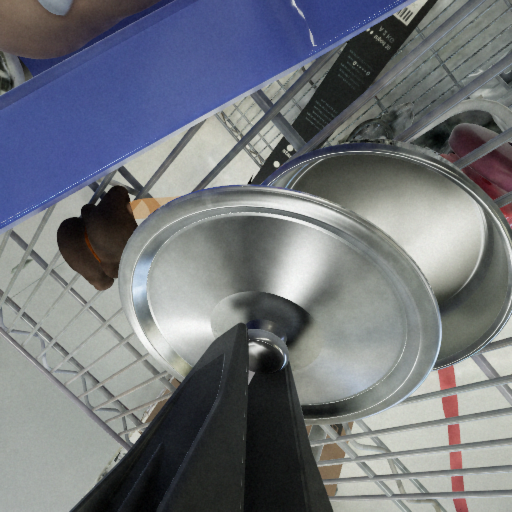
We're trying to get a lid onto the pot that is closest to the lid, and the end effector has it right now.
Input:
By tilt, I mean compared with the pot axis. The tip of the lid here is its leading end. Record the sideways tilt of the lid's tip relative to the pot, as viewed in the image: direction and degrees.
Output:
Left, 10°
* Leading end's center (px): (268, 324)
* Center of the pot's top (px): (357, 279)
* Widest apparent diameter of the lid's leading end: 273 px
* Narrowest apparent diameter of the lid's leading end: 189 px
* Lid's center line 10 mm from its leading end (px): (260, 348)
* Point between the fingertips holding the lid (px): (252, 351)
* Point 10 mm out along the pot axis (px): (352, 295)
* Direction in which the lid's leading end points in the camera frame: [0.24, -0.58, 0.78]
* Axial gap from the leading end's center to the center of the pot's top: 34.6 mm
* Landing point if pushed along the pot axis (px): (301, 265)
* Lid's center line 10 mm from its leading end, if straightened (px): (255, 346)
